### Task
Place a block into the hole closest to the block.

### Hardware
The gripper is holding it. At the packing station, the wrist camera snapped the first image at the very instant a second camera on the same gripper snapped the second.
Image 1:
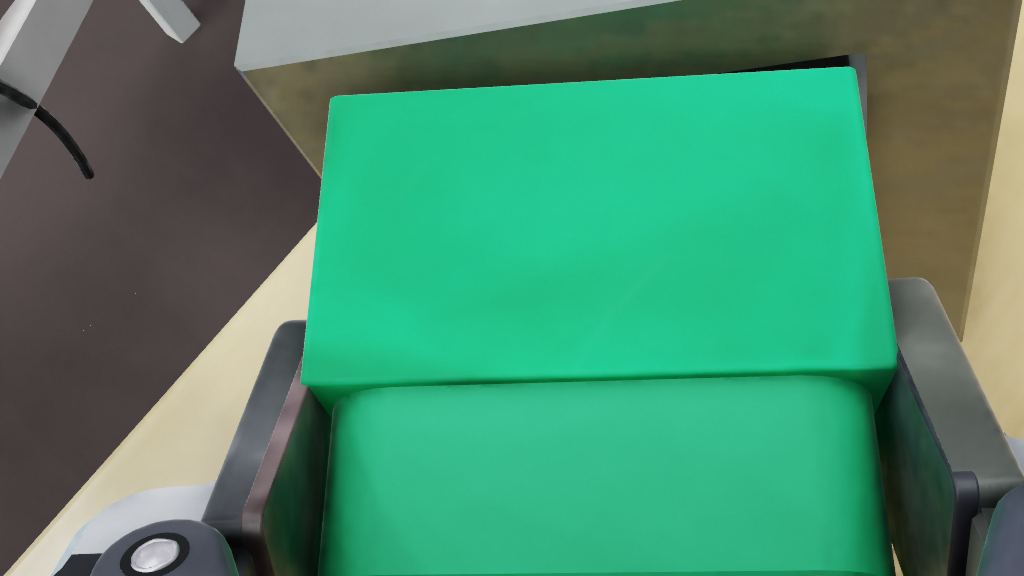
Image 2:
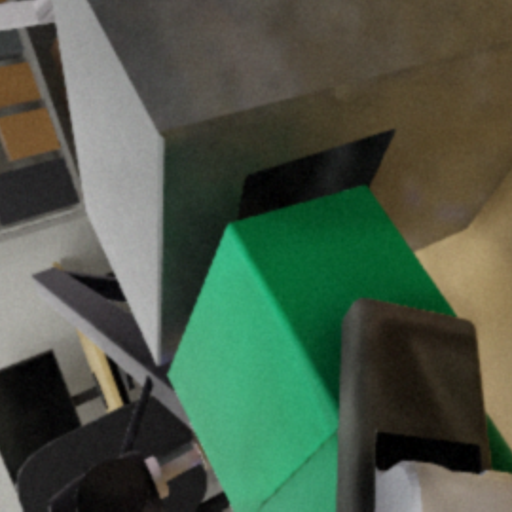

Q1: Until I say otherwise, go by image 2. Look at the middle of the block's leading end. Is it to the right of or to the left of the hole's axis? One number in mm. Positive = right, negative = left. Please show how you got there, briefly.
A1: Leading end at (258, 288), hole at (296, 236)
Gap along the axis ≈ 6.8 mm
Pushed straight in, it lands at (244, 262)
Its miss has a component of 58.0 px left
Scale that way ≈ 4.57 px/mm
Offset = 58.0 / 4.57 = 12.7 mm
Answer: -12.7
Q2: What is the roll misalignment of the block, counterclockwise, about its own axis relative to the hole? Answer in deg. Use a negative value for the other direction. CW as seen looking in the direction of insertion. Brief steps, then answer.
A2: Across its leading end, its midline runs from (191, 312) to (316, 266)
Matched to the hole, that would run from (190, 317) to (319, 261)
So it's rolled about 9° clockwise
Answer: -9
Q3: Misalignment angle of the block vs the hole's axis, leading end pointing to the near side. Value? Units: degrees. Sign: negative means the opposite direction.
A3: 0
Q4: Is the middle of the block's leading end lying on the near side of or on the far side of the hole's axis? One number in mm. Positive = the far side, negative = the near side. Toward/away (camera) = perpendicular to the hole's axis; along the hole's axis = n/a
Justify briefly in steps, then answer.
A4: Image 2: leading end at (258, 288), hole at (296, 236)
Image 1: leading end at (592, 152), hole at (630, 158)
Let g be the gap along the axis, d the offset away from image 2's camera, and s the offset to the right in image 2
s ≈ -12.7 mm
In image 2 it looks 5.4 mm out along the axis: 0.93 g + 0.38 d + 0.02 s = 5.4
In image 1 it looks -4.9 mm across the axis (right is positive): -0.86 d + 0.5 s = -4.9
Solving: g = 6.8 mm, d = -1.7 mm
Answer: -1.7
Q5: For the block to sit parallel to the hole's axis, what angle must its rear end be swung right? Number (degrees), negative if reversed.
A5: -1
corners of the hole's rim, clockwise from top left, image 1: (375, 123), (866, 51), (866, 192), (451, 239)
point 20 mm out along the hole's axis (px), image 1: (633, 283)
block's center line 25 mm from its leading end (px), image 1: (596, 326)
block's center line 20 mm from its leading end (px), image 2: (304, 367)
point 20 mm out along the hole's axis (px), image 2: (340, 310)
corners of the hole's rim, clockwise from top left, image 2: (245, 175), (397, 127), (328, 275), (217, 322)
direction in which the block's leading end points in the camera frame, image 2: [-0.54, -0.77, 0.34]
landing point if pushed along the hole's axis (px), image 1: (592, 110)
